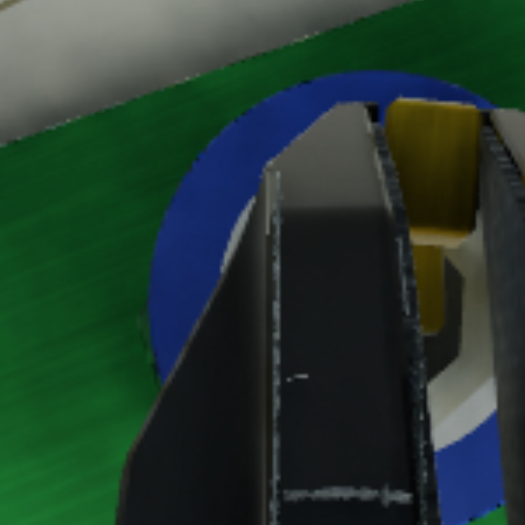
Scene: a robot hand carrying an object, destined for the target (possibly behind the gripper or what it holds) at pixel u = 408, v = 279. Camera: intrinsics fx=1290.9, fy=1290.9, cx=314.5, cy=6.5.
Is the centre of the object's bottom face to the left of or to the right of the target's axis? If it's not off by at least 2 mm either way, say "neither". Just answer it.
neither
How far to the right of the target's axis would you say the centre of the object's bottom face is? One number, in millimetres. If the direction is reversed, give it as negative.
-1
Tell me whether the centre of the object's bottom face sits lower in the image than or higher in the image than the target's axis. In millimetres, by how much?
Higher, 6 mm
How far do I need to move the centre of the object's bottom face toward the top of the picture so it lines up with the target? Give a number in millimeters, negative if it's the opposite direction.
-6
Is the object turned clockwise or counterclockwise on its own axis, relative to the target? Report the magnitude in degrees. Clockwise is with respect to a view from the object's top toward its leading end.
Clockwise, 6 degrees
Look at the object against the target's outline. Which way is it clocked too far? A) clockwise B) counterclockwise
A
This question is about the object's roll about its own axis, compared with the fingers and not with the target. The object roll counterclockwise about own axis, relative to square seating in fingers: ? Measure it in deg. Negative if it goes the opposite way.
-7
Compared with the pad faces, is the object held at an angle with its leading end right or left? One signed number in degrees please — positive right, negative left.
0
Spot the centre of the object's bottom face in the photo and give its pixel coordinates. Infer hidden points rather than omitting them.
(424, 181)
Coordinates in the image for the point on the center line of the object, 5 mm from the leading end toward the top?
(429, 171)
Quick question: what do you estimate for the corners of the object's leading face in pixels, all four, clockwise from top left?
(384, 114), (475, 123), (466, 250), (372, 240)
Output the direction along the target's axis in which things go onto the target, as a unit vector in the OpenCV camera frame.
[0.01, 0.29, 0.96]
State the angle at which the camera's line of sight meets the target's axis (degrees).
6 degrees
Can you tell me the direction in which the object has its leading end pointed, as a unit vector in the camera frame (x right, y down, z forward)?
[0.01, 0.30, 0.95]
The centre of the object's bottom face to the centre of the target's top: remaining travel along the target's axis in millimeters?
Can't tell exactly when looking along the axis: roughly 28 to 44 mm. A look from the side would help.
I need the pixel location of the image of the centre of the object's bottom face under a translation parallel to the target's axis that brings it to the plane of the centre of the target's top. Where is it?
(402, 227)
